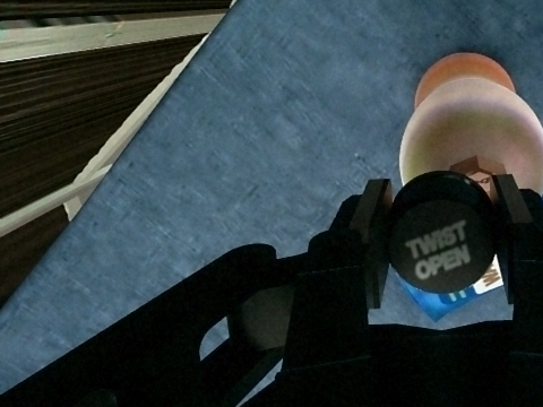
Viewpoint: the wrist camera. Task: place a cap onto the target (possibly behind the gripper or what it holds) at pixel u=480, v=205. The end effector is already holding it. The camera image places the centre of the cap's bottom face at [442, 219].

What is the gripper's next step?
Move the cap 12.9 mm to the right and 3.4 mm away from the viewer. Then slide it straight on.
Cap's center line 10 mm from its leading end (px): [442, 235]
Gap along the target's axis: 15.0 mm
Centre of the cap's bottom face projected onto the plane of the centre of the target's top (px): [442, 199]
